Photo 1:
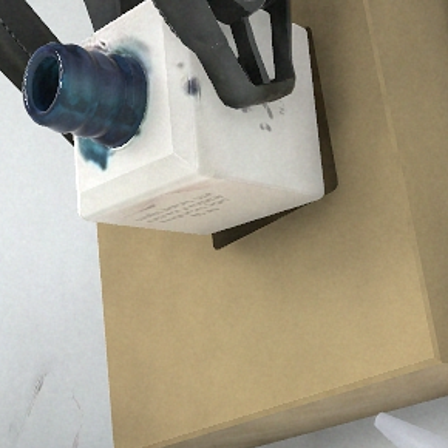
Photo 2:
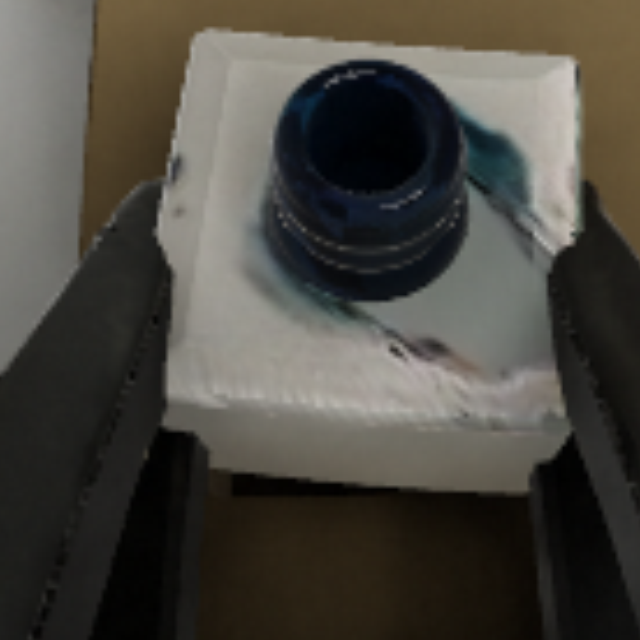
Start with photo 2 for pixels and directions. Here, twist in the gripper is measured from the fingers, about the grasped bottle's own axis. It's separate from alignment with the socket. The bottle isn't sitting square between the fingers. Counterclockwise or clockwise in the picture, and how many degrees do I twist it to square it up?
Counterclockwise, 6°
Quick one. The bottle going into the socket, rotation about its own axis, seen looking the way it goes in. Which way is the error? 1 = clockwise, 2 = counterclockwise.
1
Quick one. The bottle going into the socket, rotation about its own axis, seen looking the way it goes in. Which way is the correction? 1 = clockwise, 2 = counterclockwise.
2
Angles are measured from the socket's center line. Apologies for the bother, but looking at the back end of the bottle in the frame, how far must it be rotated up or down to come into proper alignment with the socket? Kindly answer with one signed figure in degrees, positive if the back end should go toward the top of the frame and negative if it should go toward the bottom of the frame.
-5°
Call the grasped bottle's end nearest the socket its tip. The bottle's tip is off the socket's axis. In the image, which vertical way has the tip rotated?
Down
